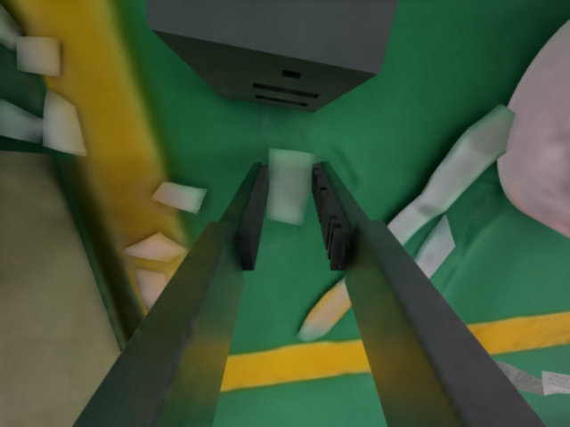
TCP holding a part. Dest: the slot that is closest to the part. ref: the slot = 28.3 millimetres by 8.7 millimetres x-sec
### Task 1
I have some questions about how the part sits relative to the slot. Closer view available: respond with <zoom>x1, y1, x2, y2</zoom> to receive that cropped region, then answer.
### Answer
<zoom>160, 30, 390, 260</zoom>
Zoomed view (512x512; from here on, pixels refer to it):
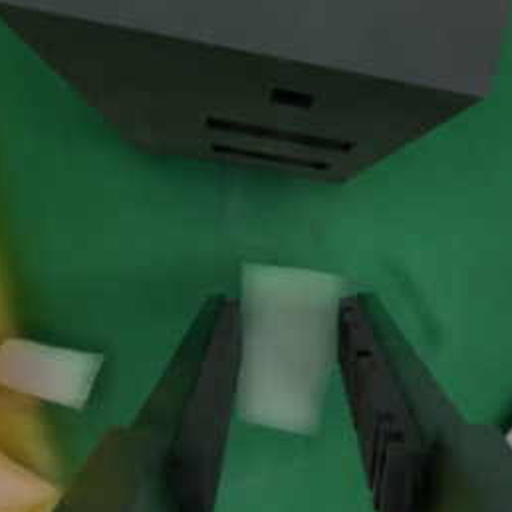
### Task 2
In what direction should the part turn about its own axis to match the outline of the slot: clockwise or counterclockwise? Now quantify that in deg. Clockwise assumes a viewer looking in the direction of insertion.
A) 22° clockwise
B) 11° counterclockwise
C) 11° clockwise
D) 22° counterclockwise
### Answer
C
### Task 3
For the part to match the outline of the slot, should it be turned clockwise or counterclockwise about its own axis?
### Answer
clockwise
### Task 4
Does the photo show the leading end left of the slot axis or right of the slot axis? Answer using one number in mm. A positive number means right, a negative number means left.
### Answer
7.2
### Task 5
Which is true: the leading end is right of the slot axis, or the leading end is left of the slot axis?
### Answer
right
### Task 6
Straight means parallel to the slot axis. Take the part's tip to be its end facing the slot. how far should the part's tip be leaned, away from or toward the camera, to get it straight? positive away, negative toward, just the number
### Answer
-4°
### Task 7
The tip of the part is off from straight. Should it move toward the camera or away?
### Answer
toward
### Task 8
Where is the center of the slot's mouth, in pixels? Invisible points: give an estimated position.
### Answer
(279, 135)
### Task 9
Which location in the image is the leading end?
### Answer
(298, 268)
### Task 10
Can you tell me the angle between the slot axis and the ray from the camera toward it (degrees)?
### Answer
78°
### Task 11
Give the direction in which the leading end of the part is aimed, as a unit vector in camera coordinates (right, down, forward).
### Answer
[0.14, -0.96, -0.25]
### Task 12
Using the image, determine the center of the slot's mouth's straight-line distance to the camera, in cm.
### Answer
10.2 cm
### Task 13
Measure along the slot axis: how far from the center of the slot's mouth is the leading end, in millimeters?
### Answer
23.4 mm
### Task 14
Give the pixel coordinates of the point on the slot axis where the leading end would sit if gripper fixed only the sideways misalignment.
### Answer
(263, 263)
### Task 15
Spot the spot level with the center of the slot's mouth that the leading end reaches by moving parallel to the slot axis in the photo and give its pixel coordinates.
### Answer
(316, 140)
